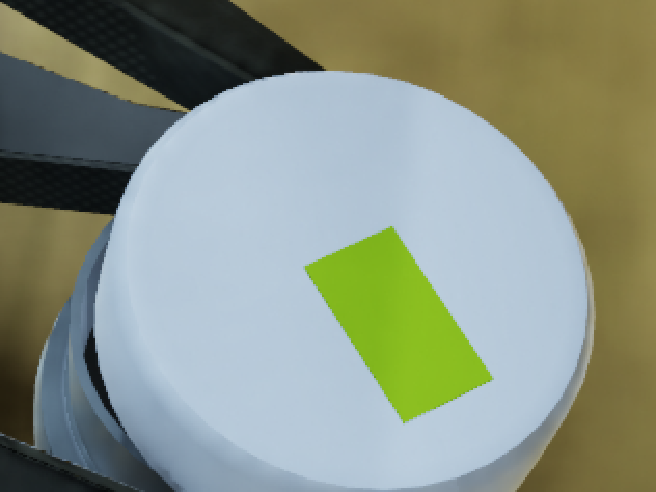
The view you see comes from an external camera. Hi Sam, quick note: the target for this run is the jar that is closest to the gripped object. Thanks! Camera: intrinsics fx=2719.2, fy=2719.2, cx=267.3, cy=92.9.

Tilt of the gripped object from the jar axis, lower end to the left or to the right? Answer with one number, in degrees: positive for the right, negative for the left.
-7
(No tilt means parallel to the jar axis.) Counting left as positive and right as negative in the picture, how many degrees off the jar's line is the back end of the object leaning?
-7°
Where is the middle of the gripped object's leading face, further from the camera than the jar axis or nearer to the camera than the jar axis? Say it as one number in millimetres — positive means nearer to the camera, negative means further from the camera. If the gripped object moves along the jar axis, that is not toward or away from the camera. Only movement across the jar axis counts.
2.9
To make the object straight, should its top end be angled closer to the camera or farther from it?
It should be angled farther from the camera.
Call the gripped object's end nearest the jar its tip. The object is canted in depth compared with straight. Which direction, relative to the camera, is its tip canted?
Away from the camera
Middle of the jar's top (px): (275, 324)
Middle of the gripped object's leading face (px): (330, 337)
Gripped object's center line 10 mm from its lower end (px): (350, 290)
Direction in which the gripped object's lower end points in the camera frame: [-0.17, 0.52, 0.83]
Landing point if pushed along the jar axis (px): (327, 356)
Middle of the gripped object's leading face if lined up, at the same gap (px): (277, 305)
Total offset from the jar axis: 6.2 mm
